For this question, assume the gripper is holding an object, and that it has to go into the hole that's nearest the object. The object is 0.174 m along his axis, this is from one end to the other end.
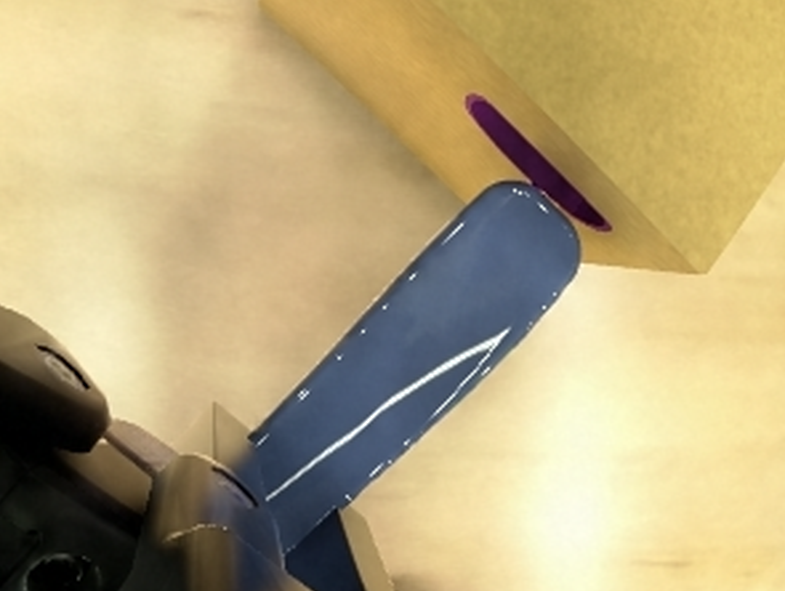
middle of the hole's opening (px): [533, 165]
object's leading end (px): [554, 204]
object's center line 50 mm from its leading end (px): [295, 470]
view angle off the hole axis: 73°
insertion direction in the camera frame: [0.67, -0.72, 0.17]
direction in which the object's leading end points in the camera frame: [0.68, -0.73, -0.02]
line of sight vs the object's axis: 84°
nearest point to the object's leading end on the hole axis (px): [522, 178]
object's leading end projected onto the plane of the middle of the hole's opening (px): [564, 191]

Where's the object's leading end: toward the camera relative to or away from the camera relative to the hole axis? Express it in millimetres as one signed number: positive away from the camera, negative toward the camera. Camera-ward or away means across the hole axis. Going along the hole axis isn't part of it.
0

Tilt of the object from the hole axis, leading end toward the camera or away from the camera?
toward

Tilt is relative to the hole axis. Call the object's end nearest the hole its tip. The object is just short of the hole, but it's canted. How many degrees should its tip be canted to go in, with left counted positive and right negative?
+3°

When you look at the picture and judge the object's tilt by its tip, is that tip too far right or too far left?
The tip is too far right.
